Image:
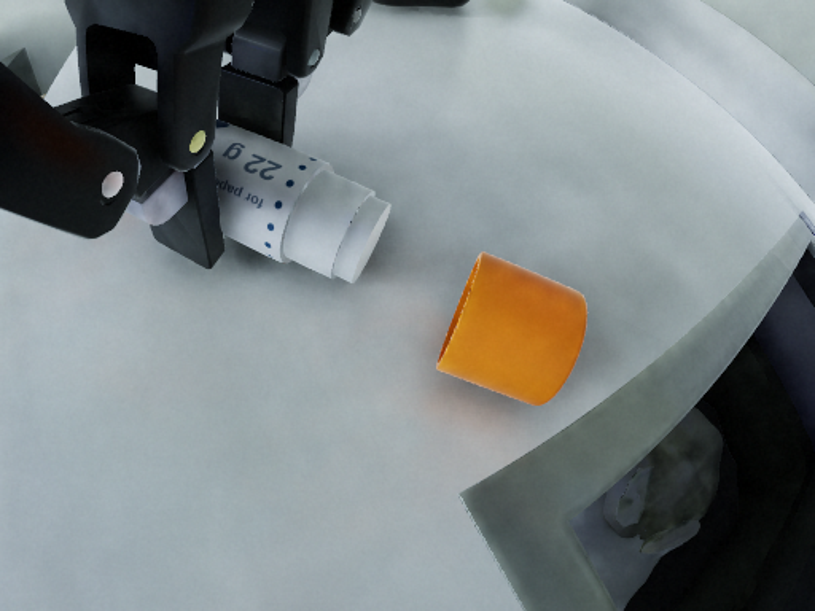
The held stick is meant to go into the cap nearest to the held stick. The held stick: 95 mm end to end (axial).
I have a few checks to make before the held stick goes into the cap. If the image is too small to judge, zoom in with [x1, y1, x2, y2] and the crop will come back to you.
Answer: [120, 20, 540, 440]
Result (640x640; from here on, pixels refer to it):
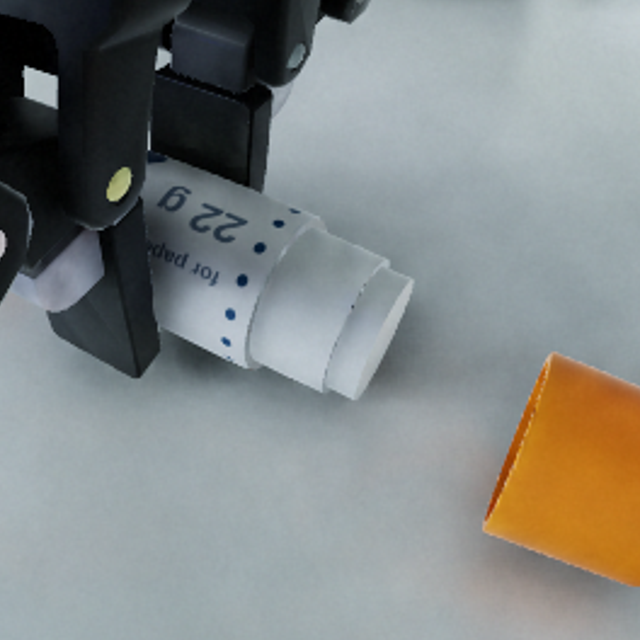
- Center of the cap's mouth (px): [516, 440]
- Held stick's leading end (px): [384, 339]
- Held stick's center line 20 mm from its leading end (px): [275, 289]
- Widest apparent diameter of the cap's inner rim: 173 px
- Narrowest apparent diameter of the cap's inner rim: 10 px
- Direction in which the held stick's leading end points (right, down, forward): [0.90, 0.43, 0.05]
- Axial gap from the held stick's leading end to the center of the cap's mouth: 25 mm
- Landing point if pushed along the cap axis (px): [531, 395]
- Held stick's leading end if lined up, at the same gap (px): [357, 379]
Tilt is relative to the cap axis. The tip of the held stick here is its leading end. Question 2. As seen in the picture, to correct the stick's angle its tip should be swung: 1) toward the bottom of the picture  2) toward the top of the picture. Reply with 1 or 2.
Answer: 2
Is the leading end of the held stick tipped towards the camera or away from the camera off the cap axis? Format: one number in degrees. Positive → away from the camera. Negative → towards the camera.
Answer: +7
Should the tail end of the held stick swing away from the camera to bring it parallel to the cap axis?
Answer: Yes
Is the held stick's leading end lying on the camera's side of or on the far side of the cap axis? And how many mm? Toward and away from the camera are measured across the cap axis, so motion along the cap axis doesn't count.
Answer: Unclear from this view: somewhere between 2 mm to the camera's side and 20 mm to the far side. I'd look again from closer, or from another side.
